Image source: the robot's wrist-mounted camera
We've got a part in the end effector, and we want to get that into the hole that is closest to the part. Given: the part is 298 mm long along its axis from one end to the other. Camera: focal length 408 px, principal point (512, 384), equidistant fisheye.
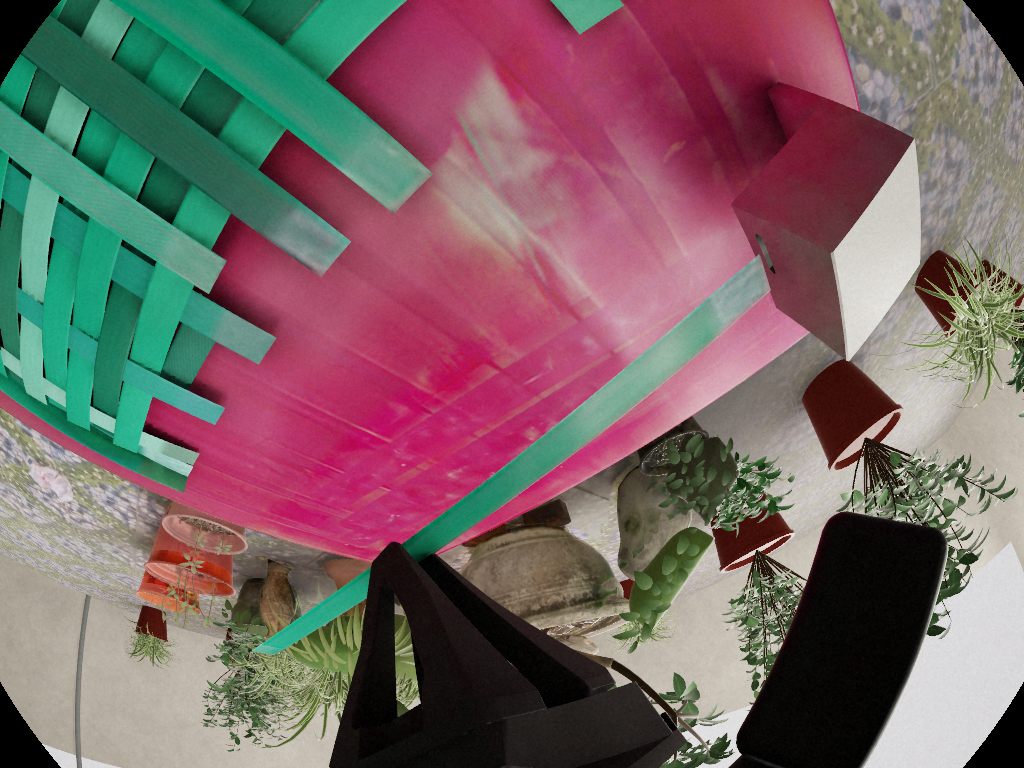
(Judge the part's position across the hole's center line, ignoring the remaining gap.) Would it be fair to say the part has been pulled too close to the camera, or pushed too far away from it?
pulled
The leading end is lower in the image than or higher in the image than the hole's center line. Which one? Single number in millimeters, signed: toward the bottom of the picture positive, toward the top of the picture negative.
3.1
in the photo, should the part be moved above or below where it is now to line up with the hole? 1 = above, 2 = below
1
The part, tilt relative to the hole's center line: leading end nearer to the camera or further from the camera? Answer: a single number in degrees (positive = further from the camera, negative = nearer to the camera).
1.7
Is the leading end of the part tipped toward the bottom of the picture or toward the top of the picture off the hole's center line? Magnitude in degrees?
down, 4.4°
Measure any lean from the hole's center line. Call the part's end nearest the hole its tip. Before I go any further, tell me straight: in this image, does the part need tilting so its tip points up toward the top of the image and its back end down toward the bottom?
Yes
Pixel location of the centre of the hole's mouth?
(766, 255)
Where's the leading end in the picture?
(765, 273)
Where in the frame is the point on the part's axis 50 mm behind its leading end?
(633, 390)
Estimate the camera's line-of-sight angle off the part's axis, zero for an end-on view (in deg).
68.3°
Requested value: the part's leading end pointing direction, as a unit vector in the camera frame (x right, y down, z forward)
[0.72, -0.64, -0.26]
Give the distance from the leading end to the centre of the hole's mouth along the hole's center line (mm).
6.2 mm
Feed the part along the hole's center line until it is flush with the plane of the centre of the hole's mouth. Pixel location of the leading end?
(778, 258)
